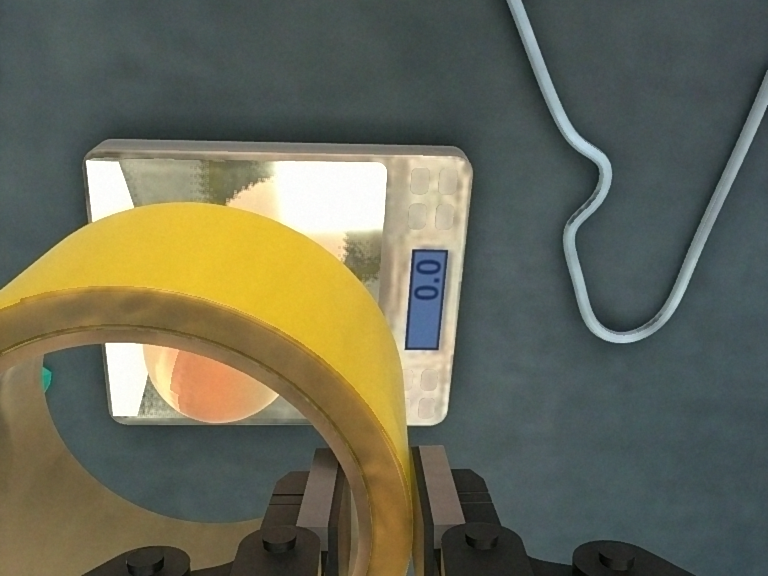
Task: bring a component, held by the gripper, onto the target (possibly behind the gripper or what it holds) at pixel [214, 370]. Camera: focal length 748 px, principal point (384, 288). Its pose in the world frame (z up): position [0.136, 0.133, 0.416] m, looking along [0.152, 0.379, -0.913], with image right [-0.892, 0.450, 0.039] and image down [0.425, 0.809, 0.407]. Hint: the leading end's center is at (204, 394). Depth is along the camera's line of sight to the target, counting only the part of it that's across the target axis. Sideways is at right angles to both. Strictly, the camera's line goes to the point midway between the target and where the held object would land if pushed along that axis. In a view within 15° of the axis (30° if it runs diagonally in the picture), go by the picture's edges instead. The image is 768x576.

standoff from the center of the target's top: 21.5 mm
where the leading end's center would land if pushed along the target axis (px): (218, 353)
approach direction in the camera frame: [-0.04, -0.41, 0.91]
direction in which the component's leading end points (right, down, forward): [-0.01, -0.38, 0.93]

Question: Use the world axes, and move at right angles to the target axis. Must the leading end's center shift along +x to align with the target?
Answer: yes

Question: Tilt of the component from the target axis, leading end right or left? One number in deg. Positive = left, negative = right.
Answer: -2
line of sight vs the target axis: 32°

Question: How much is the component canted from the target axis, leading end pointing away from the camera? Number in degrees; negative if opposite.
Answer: 1

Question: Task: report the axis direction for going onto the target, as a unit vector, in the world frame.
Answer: [0.00, 0.00, -1.00]

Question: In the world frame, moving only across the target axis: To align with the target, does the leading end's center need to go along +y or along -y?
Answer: +y
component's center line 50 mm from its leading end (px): (149, 526)
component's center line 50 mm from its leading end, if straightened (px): (157, 533)

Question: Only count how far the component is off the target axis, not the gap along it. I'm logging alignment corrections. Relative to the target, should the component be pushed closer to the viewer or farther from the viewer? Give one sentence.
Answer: It should be pushed farther from the viewer.

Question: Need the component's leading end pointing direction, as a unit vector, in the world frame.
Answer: [-0.01, 0.04, -1.00]
